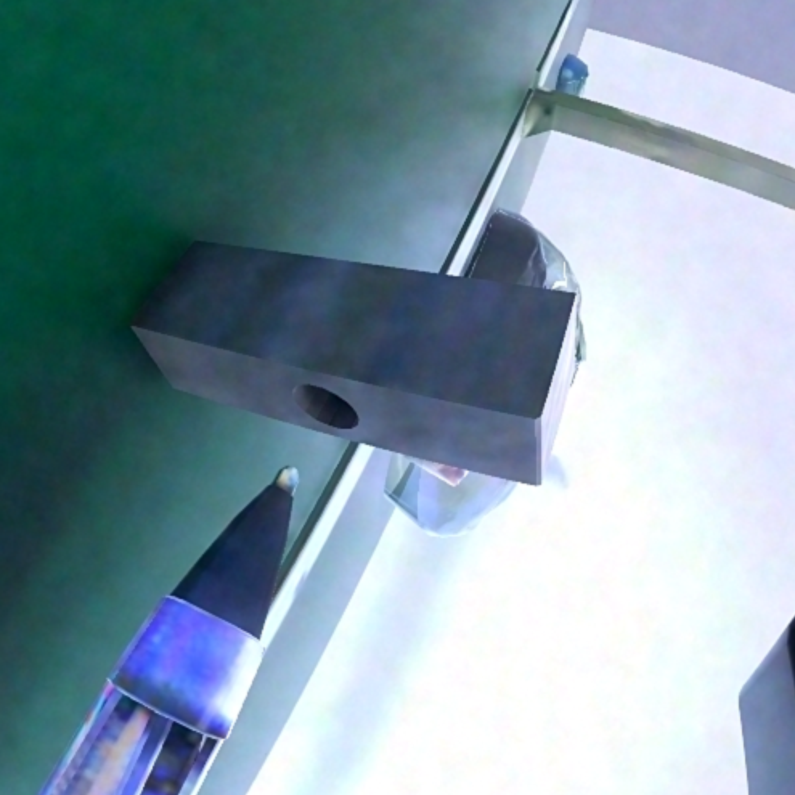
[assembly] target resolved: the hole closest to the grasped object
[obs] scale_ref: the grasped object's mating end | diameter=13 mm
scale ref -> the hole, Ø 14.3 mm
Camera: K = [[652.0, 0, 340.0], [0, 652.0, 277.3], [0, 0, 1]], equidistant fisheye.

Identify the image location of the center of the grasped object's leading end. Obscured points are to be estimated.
[292, 469]
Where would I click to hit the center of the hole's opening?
[325, 407]
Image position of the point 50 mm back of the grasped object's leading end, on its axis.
[168, 705]
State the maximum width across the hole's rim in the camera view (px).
73 px
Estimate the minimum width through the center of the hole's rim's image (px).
31 px
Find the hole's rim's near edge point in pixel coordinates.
[333, 392]
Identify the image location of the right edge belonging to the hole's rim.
[358, 424]
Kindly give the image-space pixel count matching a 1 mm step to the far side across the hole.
2.2
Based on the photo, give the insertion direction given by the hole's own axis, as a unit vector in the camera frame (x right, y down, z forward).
[0.42, -0.69, 0.59]
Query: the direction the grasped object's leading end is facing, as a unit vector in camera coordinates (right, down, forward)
[0.39, -0.69, 0.61]
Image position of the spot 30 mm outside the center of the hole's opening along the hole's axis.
[252, 539]
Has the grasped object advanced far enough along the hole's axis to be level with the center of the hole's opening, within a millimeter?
No
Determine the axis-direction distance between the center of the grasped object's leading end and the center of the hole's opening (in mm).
14 mm
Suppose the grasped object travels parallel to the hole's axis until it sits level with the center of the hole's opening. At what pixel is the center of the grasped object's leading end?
[323, 412]
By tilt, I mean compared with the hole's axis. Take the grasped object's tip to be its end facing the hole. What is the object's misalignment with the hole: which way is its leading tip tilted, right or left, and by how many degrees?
Left, 2 degrees
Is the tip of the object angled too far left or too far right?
Too far left
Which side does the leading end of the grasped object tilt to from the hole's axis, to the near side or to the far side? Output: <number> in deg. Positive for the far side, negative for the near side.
2
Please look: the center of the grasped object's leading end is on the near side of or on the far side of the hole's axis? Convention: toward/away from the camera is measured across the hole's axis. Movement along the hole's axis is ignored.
Far side
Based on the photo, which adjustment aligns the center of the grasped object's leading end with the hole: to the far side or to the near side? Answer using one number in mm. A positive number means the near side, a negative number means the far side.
3
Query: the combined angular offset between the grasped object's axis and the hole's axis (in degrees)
2 degrees
